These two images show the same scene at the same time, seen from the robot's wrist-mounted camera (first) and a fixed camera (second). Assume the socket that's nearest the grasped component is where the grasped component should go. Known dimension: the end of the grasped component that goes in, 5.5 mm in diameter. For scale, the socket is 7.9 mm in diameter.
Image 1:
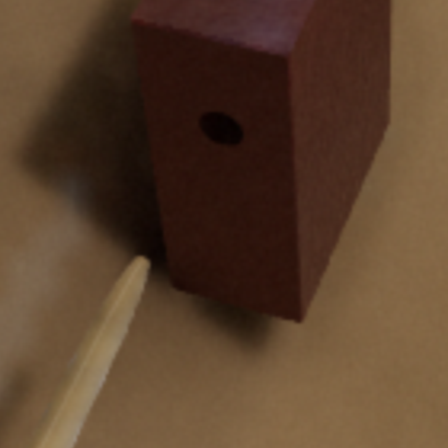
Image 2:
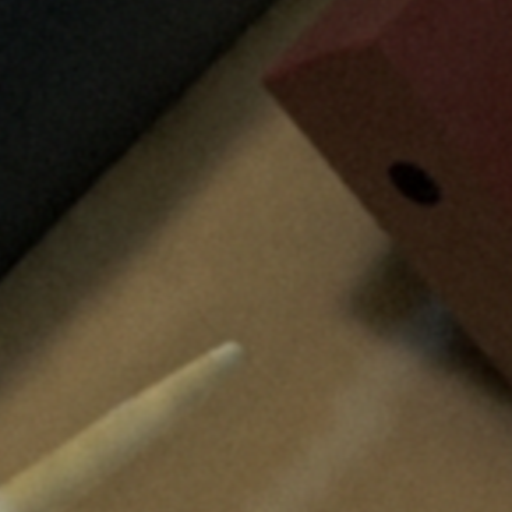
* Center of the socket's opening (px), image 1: [221, 128]
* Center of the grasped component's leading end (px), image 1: [143, 260]
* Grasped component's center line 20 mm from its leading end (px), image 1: [102, 341]
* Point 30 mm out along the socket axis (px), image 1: [152, 265]
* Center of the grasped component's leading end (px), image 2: [238, 348]
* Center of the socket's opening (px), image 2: [414, 184]
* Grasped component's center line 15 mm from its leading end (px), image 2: [141, 420]
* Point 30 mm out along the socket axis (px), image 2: [275, 357]
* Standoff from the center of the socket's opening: 32 mm
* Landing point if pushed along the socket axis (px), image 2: [394, 160]
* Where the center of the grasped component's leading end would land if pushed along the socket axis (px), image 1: [218, 111]
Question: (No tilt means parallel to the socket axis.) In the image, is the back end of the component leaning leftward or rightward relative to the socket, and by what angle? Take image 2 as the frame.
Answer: Leftward, 11°
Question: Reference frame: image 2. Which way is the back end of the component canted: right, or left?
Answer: It's canted left.
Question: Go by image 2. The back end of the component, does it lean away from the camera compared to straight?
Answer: No
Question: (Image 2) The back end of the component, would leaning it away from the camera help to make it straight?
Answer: Yes
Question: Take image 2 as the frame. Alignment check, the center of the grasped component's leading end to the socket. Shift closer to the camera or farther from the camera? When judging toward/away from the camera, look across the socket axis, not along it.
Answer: Farther
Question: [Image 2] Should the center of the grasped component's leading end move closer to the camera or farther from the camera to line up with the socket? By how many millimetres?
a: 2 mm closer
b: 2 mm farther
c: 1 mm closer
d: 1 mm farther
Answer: b
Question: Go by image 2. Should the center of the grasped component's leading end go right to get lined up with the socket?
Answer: Yes
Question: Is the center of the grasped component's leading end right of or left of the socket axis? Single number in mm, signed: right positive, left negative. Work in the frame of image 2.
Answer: -4
